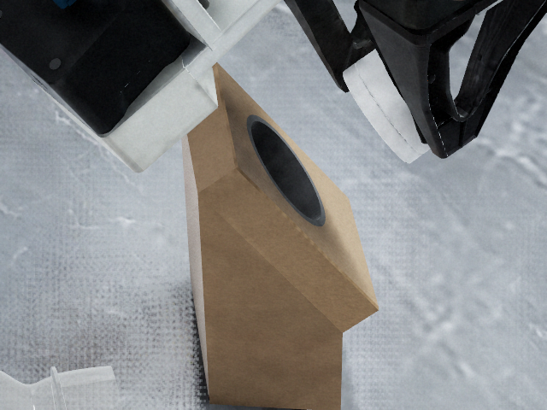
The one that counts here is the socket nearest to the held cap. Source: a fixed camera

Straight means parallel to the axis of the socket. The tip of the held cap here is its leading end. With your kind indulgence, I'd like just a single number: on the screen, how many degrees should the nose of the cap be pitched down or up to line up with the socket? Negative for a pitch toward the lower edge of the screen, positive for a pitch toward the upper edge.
+2°

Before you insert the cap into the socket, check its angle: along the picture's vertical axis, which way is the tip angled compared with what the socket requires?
Down

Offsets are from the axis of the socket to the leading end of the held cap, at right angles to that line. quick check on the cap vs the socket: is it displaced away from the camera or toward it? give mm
toward the camera, 20 mm

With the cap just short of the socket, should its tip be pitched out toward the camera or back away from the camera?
Back away from the camera

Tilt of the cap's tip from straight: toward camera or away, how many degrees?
Toward, 5°

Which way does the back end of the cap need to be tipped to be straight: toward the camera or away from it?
The back end needs to be tipped toward the camera.

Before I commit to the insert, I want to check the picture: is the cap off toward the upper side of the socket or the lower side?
It's off toward the lower side in the picture.
